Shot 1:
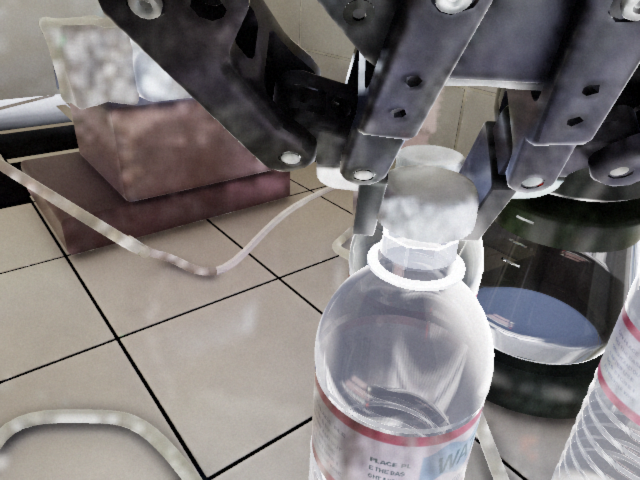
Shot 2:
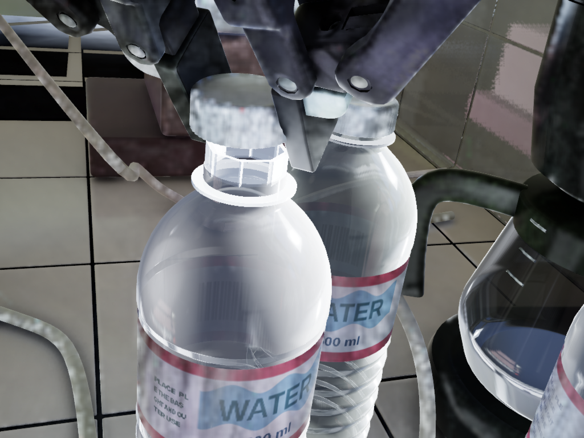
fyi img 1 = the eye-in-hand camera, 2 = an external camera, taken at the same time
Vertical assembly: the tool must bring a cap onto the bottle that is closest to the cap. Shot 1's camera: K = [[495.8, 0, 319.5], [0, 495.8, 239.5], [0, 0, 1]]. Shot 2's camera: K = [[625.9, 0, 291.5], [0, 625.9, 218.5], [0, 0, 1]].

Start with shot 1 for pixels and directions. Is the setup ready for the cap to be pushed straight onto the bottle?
Not yet. Swing the cap's top 3.3° away from the viewer, pivoting on its leading end. Shift the cap 3.7 mm away from the viewer. Then guide it straight on.
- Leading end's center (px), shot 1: (423, 217)
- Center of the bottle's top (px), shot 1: (420, 231)
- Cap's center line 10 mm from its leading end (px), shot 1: (429, 187)
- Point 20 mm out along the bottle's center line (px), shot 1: (429, 172)
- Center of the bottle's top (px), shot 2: (247, 146)
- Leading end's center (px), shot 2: (242, 127)
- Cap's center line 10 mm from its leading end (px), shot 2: (244, 93)
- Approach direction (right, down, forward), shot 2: [-0.12, 0.88, 0.46]
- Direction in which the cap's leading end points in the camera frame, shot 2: [-0.10, 0.85, 0.51]
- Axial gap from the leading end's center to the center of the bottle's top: 6.9 mm
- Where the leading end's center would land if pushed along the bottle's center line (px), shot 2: (240, 149)
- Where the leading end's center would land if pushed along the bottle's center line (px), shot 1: (420, 237)
